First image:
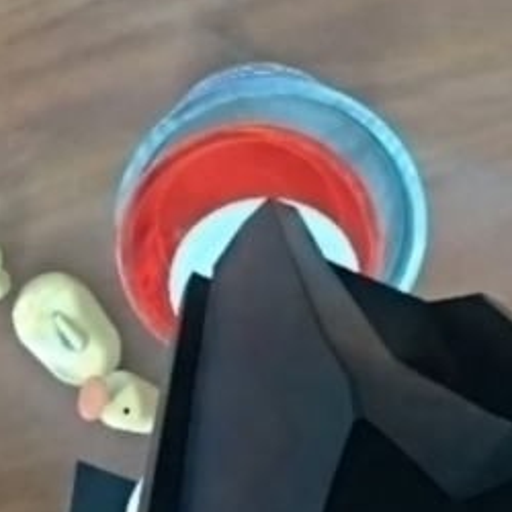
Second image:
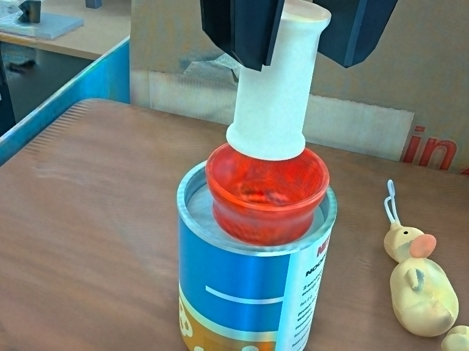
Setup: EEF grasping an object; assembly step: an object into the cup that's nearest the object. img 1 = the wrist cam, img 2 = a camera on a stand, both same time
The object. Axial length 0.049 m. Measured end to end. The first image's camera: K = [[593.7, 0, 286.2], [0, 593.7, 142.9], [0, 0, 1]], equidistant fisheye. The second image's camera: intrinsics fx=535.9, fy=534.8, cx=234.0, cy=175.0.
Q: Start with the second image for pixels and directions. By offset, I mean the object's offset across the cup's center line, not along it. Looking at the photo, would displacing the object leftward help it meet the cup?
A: No
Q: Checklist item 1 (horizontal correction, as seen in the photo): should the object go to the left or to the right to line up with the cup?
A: Right
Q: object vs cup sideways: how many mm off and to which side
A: 2.0 mm, left
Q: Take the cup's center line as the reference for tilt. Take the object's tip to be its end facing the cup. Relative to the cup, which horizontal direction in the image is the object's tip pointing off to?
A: Left
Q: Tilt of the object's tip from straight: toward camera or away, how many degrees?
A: Toward, 4.6°
